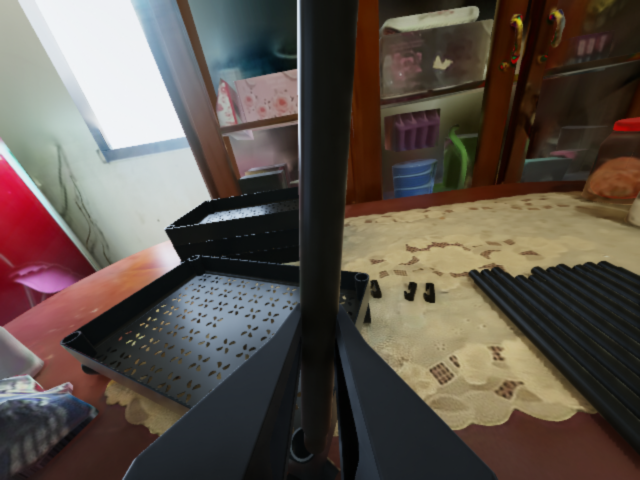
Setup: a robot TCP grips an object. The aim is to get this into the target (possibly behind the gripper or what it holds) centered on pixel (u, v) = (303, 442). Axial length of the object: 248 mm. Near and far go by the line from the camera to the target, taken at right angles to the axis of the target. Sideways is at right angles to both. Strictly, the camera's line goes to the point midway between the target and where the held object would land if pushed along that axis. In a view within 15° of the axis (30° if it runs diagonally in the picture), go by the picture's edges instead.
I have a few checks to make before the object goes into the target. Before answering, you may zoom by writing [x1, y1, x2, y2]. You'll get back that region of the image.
[280, 370, 390, 480]
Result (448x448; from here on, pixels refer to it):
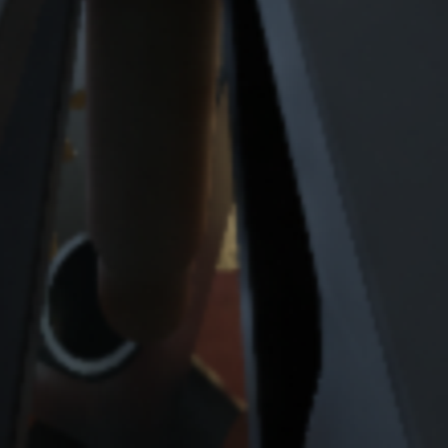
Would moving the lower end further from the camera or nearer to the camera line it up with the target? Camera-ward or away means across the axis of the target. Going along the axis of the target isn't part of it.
further
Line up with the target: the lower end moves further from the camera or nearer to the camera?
further
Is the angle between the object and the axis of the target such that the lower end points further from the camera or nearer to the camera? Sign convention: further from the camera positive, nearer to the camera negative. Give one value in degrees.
-1
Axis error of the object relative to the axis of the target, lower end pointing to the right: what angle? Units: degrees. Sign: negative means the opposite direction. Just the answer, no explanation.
-11
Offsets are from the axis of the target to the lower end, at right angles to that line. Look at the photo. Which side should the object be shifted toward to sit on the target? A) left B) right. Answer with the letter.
A
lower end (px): [145, 287]
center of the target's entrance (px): [96, 296]
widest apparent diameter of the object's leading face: 113 px
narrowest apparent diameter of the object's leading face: 93 px
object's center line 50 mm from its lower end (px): [151, 43]
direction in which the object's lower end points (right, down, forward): [-0.02, 0.93, 0.36]
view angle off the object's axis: 27 degrees
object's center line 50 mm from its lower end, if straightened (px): [81, 89]
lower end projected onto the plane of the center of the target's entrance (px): [152, 310]
